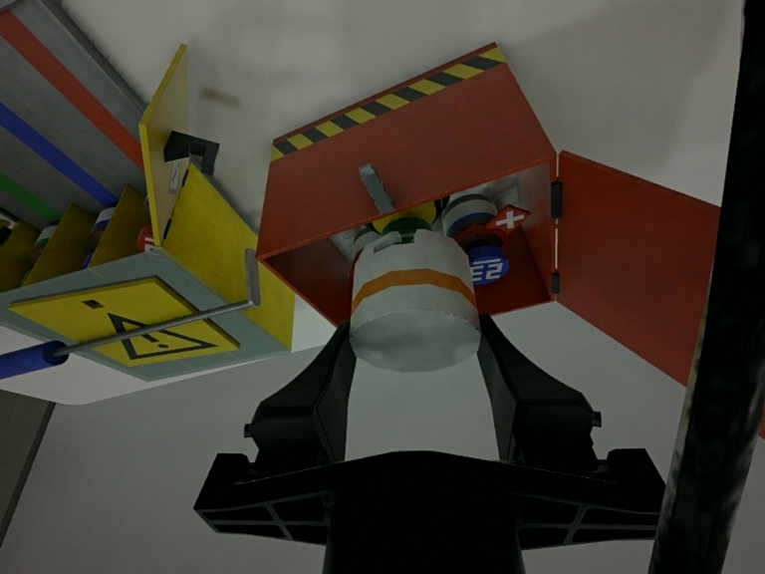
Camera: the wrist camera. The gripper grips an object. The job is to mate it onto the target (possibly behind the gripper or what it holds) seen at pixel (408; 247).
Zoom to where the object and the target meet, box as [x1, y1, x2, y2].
[290, 170, 520, 400]
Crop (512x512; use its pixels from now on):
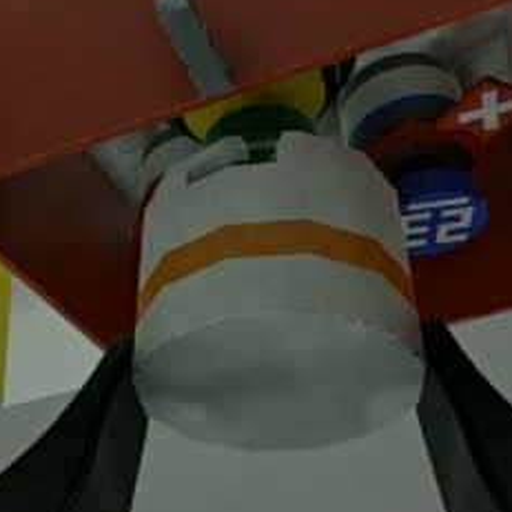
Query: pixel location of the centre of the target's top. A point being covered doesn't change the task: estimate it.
x=263, y=172
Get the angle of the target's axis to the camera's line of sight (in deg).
50
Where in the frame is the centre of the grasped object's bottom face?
x=270, y=221
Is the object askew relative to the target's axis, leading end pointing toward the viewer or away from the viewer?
Away
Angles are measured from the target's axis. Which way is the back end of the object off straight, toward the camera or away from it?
Toward the camera, by 4°.
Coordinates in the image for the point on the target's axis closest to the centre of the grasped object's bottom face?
x=272, y=233
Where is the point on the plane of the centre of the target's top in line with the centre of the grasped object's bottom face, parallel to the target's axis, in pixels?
x=261, y=160
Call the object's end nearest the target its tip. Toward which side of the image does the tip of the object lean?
Right
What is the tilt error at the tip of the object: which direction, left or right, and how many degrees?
Right, 4°
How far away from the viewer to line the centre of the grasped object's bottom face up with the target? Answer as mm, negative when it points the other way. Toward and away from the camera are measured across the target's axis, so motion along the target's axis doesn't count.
5
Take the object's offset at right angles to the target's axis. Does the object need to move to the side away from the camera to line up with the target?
Yes
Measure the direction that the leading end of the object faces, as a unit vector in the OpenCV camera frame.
[0.01, -0.80, 0.61]
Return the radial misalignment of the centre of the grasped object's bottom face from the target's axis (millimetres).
5
